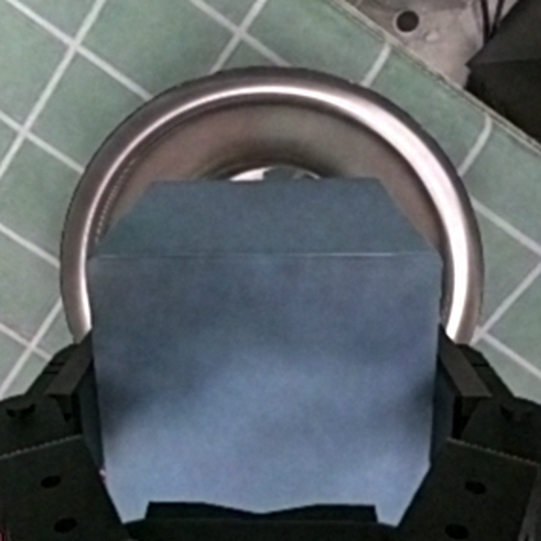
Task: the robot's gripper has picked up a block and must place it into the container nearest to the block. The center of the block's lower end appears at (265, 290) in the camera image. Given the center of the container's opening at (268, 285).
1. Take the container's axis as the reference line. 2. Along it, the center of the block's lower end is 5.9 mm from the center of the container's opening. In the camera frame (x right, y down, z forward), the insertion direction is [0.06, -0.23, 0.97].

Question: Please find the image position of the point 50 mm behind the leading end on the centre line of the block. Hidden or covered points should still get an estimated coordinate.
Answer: (265, 374)
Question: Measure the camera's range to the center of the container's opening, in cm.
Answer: 19.9 cm
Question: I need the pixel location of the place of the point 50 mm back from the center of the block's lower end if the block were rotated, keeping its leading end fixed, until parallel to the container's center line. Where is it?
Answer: (262, 362)
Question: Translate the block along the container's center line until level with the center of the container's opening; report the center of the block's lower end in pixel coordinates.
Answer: (266, 284)
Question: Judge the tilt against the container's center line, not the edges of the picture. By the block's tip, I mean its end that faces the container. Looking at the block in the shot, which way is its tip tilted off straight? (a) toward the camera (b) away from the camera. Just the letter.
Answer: a
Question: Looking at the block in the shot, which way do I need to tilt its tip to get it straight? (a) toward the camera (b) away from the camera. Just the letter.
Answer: b
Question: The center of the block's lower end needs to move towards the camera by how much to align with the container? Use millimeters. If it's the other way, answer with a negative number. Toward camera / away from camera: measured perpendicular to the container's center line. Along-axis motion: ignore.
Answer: -0.1
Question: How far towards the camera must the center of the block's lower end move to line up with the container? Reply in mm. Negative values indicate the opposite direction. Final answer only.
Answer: -0.1
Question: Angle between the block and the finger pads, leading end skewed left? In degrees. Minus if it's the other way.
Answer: 0
